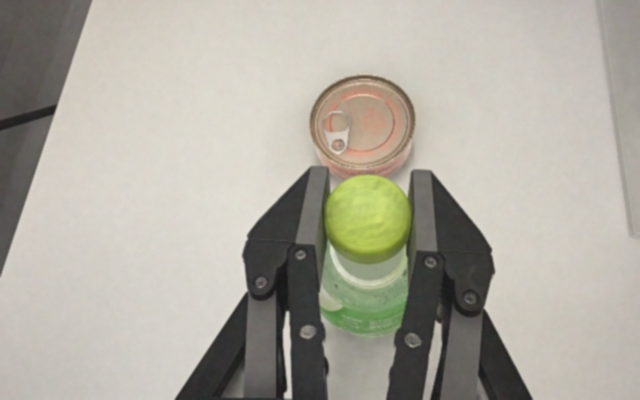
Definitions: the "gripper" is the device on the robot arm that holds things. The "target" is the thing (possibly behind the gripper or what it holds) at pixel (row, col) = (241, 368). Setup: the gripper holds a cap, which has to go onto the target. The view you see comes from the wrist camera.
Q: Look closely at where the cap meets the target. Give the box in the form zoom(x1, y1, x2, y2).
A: zoom(260, 140, 450, 330)
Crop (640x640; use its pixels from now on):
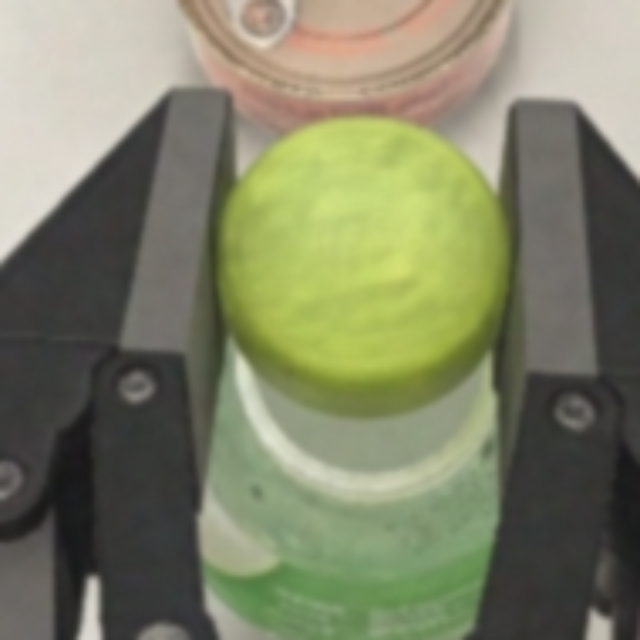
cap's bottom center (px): (362, 281)
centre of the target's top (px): (366, 340)
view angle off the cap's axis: 20°
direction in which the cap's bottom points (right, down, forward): [0.11, 0.39, 0.91]
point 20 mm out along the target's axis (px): (363, 294)
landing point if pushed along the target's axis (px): (362, 286)
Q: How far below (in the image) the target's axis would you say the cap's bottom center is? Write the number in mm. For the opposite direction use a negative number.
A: -6.0
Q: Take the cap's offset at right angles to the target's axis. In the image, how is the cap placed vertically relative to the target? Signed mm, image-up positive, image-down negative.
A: +6.0 mm
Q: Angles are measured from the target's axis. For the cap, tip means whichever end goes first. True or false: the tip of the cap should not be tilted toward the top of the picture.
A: False
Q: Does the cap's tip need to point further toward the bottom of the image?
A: No
